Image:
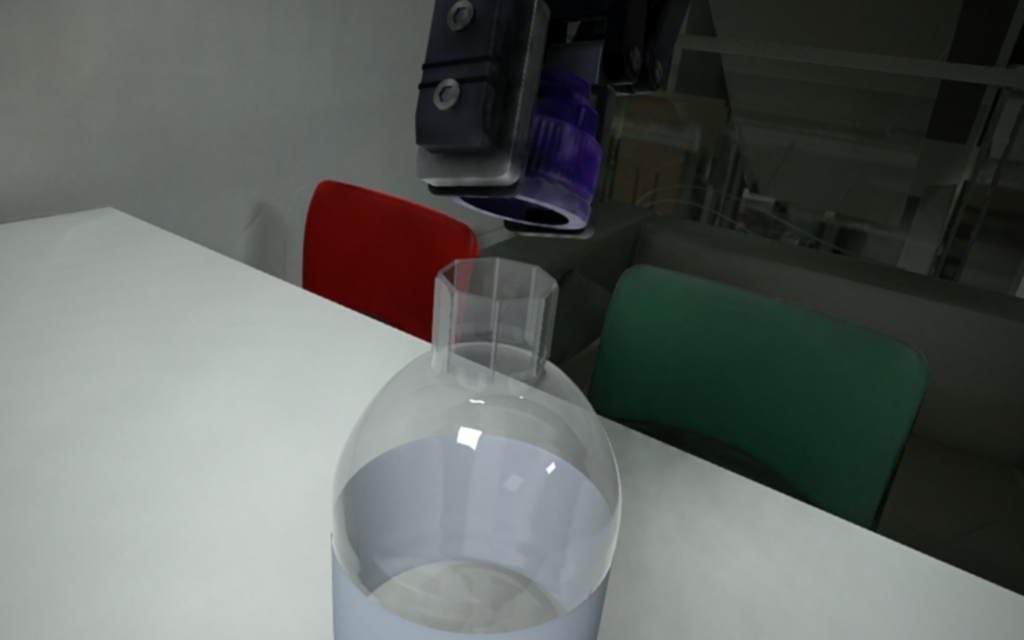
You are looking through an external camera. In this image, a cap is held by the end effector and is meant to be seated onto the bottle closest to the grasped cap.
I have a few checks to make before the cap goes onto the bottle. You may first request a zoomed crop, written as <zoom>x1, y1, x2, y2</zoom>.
<zoom>280, 30, 610, 360</zoom>
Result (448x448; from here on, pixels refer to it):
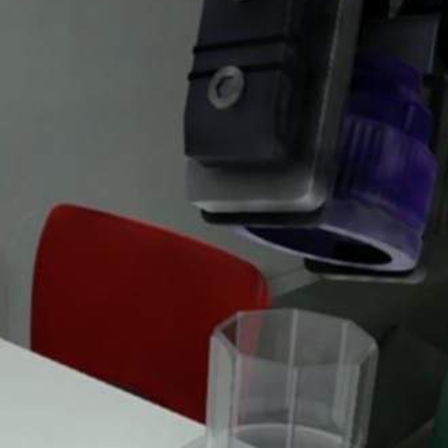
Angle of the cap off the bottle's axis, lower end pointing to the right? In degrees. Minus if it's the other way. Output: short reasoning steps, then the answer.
Lower end at [317, 244]
20 mm back along its center line: [346, 123]
If it were straight, that would be at [330, 115]
The difference has a component of 17.7 px to the right
At about 6.41 px/mm, that's 17.7 / 6.41 = 2.8 mm
Its upper end leans asin(2.8 / 20) = 8° that way, so its lower end points to the left
=> -8
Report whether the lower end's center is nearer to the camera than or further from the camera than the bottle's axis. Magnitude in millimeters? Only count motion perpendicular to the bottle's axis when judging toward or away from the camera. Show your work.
Lower end at [317, 244], bottle at [296, 336]
Gap along the axis ≈ 13.7 mm
Pushed straight on, it lands at [309, 323]
Its miss has a component of 13.8 px further from the camera
Scale that way ≈ 2.18 px/mm
Offset = 13.8 / 2.18 = 6.3 mm
=> 6.3 mm further
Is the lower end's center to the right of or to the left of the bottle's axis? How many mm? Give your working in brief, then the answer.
Lower end at [317, 244], bottle at [296, 336]
Gap along the axis ≈ 13.7 mm
Pushed straight on, it lands at [309, 323]
Its miss has a component of 11.9 px to the right
Scale that way ≈ 6.12 px/mm
Offset = 11.9 / 6.12 = 1.9 mm
=> 1.9 mm right
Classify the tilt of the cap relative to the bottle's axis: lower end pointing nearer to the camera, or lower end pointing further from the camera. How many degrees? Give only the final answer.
26° nearer
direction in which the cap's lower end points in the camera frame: [-0.23, 0.97, -0.03]
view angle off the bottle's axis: 69°
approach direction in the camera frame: [-0.09, 0.90, 0.42]
